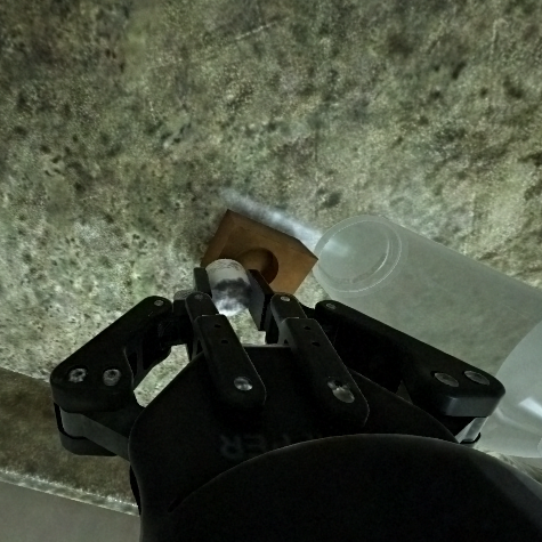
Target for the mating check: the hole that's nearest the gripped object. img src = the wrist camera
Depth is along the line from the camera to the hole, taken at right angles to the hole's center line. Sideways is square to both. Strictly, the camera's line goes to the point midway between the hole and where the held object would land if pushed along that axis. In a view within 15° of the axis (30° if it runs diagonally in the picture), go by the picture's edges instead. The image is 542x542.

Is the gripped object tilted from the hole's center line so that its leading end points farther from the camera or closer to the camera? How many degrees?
4.8° closer
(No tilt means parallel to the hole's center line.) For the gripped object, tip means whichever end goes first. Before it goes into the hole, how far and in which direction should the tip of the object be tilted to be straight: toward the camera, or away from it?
4.8° away from the camera
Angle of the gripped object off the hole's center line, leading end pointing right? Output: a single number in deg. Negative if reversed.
-0.4
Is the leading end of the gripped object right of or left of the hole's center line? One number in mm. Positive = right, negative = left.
-19.9
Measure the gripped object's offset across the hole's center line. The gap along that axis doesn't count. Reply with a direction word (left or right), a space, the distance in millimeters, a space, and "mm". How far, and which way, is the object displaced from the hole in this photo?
left 19.9 mm
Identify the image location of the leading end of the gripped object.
(223, 278)
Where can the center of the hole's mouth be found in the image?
(253, 269)
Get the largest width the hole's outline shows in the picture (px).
50
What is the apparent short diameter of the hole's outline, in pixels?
42
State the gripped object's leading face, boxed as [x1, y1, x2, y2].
[201, 258, 245, 295]
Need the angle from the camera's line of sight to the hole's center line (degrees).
30.1
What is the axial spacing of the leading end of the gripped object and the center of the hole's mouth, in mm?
3.6
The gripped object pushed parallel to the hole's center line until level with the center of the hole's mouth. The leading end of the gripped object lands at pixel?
(223, 275)
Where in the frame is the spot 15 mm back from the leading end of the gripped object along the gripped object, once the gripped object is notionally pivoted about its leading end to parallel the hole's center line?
(226, 290)
